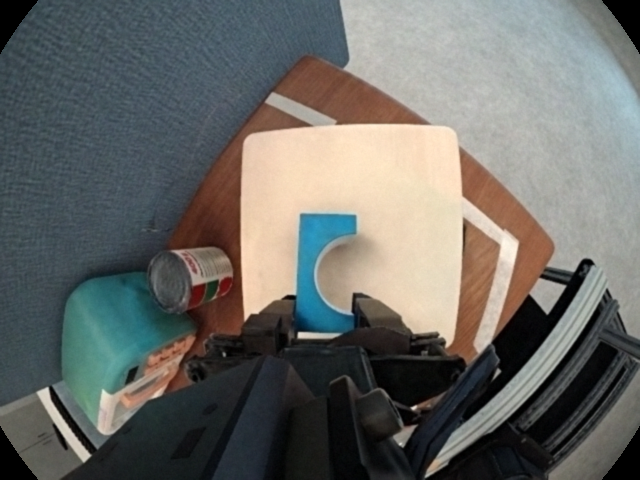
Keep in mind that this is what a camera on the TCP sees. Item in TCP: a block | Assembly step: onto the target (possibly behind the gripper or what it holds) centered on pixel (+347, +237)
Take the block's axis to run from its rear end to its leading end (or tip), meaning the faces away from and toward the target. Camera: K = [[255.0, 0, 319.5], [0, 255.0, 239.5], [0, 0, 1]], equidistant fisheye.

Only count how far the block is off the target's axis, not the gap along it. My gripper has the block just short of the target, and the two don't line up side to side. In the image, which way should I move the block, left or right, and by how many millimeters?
Right, 11 mm
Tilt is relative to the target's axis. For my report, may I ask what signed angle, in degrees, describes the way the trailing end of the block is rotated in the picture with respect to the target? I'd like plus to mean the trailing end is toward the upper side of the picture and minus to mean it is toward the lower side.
+12.5°
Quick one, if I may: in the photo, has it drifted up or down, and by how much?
Down, 22 mm
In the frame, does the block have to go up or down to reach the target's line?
It has to go up in the frame.
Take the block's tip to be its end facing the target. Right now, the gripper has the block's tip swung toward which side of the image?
Left
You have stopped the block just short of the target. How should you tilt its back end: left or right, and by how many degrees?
Left, 8.5°
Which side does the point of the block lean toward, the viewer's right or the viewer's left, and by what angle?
The viewer's left, 8.5°
